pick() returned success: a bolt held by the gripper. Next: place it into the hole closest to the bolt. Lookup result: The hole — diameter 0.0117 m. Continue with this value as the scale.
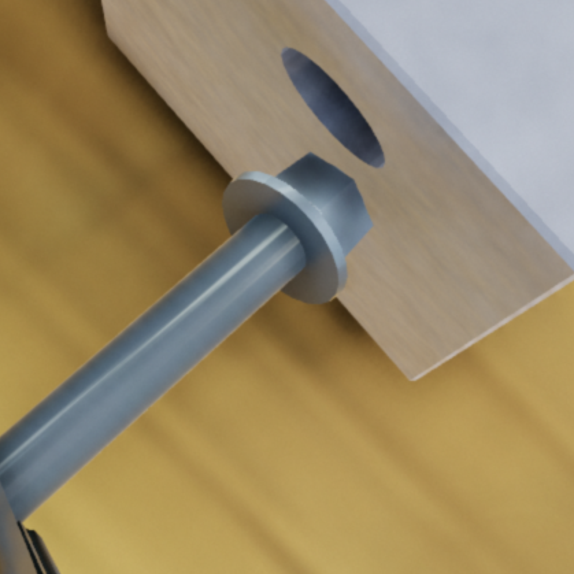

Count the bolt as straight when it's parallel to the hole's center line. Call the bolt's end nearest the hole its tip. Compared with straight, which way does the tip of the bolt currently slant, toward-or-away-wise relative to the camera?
Away from the camera
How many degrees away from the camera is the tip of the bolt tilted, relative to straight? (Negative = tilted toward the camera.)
19.9°
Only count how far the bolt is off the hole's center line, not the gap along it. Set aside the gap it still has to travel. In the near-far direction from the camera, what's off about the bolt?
It's too near the camera.
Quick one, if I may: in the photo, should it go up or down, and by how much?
Up, 4.8 mm
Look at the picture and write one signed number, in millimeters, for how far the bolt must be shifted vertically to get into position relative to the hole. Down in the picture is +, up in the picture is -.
-4.8 mm
